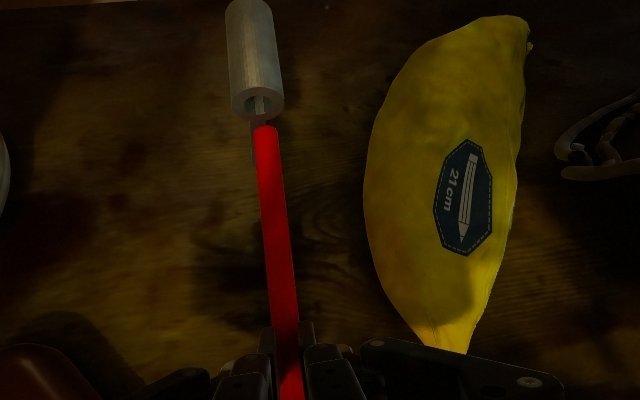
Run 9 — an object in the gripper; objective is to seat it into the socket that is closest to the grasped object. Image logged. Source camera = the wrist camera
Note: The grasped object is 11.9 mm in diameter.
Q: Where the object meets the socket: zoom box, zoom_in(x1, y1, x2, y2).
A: zoom_in(200, 80, 340, 220)
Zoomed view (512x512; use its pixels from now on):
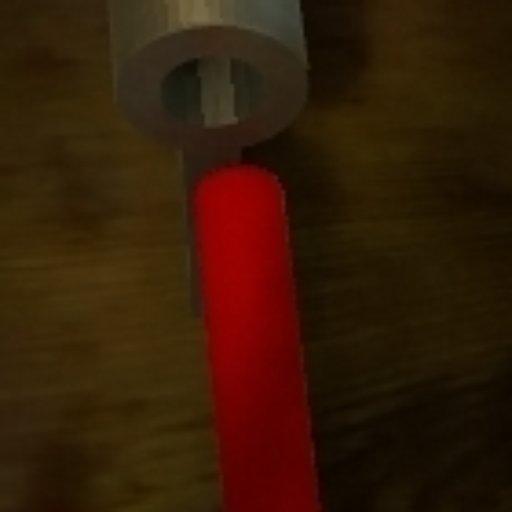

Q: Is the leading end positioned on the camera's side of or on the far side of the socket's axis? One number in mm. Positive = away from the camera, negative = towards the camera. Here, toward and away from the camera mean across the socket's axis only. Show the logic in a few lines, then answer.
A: Leading end at (236, 177), socket at (213, 92)
Gap along the axis ≈ 4.0 mm
Pushed straight in, it lands at (233, 154)
Its miss has a component of 63.2 px away from the camera
Scale that way ≈ 4.82 px/mm
Offset = 63.2 / 4.82 = 13.1 mm
Final answer: 13.1

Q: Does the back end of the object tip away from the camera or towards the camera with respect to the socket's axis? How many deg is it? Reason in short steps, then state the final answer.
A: If it were straight, the object would be seen about 53° from end-on
It's seen about 64° from end-on
Its back end leans 64 - 53 = 11° away from the camera, so its leading end points towards the camera
Final answer: 11° away
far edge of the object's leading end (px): (238, 195)
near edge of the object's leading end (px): (234, 158)
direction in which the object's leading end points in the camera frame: [-0.13, -0.95, 0.27]
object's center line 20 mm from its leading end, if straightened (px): (250, 302)
